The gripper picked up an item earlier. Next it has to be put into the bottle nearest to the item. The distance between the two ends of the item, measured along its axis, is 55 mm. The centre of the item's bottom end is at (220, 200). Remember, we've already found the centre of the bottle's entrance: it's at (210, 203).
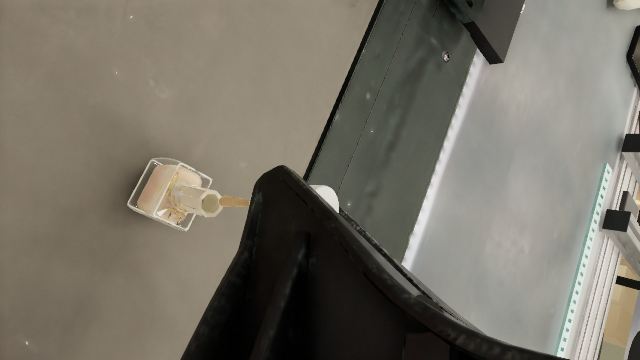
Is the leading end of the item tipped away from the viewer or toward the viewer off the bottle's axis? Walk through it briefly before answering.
If it were straight, the item would be seen about 28° from end-on
It's seen about 36° from end-on
Its back end leans 36 - 28 = 8° away from the viewer, so its leading end points toward the viewer
So: toward
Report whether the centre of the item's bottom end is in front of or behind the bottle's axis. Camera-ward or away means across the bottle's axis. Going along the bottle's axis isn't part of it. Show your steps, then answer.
Leading end at (220, 200), bottle at (210, 203)
Gap along the axis ≈ 2.1 mm
Pushed straight in, it lands at (217, 200)
Its miss has a component of 5.7 px away from the viewer
Scale that way ≈ 2.29 px/mm
Offset = 5.7 / 2.29 = 2.5 mm
So: behind
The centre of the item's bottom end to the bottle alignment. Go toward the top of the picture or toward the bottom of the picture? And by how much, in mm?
down, 2.1 mm
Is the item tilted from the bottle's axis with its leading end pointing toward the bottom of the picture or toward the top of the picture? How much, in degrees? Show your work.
Leading end at (220, 200)
10 mm back along its center line: (235, 202)
If it were straight, that would be at (232, 203)
The difference has a component of 2.5 px toward the top of the picture
At about 2.64 px/mm, that's 2.5 / 2.64 = 0.9 mm
Its back end leans asin(0.9 / 10) = 5° that way, so its leading end points toward the bottom of the picture
So: down, 5°
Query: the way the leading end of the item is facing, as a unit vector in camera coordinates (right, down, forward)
[-0.75, -0.02, 0.66]
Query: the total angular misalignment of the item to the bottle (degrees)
9°
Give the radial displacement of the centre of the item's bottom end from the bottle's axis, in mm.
3.3 mm
